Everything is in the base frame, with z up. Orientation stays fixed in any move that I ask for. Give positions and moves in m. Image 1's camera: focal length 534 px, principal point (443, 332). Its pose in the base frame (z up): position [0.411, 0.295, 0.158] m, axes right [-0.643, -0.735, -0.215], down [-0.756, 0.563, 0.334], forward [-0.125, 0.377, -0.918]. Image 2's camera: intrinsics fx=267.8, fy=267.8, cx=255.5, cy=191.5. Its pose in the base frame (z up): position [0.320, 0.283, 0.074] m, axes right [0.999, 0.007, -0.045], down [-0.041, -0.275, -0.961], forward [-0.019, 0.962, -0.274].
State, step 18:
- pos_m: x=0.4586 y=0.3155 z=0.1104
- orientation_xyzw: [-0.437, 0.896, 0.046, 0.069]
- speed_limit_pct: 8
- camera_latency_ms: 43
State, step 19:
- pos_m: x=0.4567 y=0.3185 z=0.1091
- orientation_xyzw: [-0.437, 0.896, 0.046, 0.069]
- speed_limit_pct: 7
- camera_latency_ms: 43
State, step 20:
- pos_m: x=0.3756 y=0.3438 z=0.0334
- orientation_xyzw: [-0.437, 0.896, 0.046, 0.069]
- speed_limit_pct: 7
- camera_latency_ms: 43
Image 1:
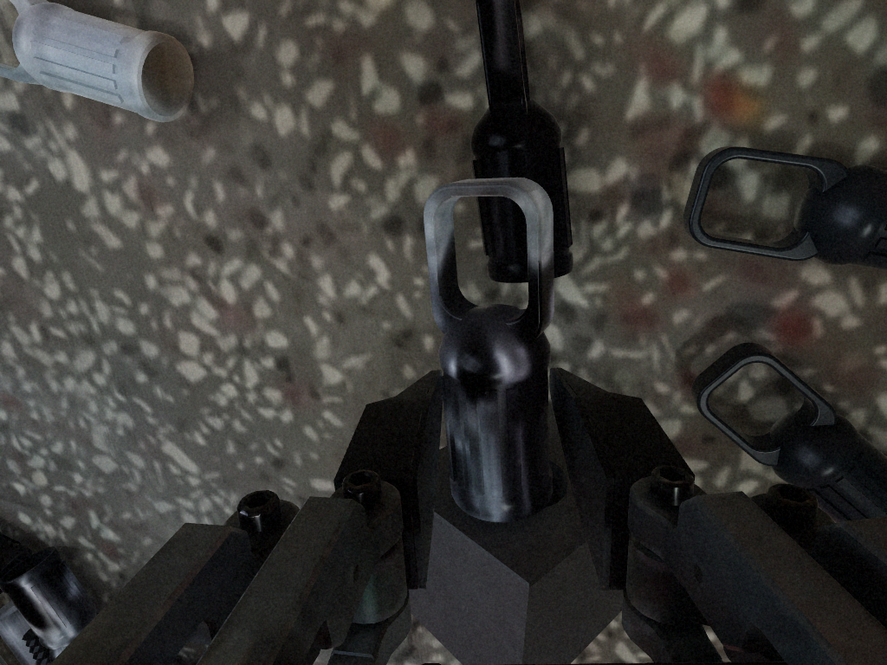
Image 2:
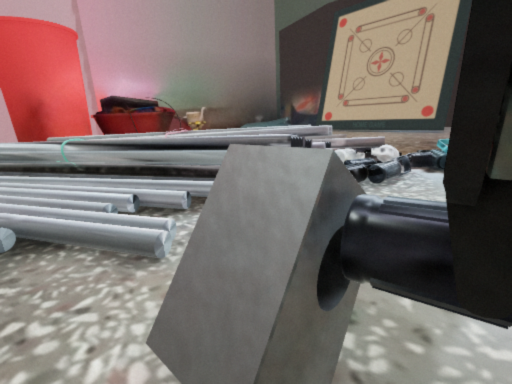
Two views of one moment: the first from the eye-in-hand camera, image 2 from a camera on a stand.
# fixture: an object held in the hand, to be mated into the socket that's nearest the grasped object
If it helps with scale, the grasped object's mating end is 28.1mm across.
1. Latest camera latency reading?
43 ms
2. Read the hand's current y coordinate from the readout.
0.3438
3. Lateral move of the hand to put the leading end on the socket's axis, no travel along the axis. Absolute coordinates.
x=0.3730 y=0.3409 z=0.0226
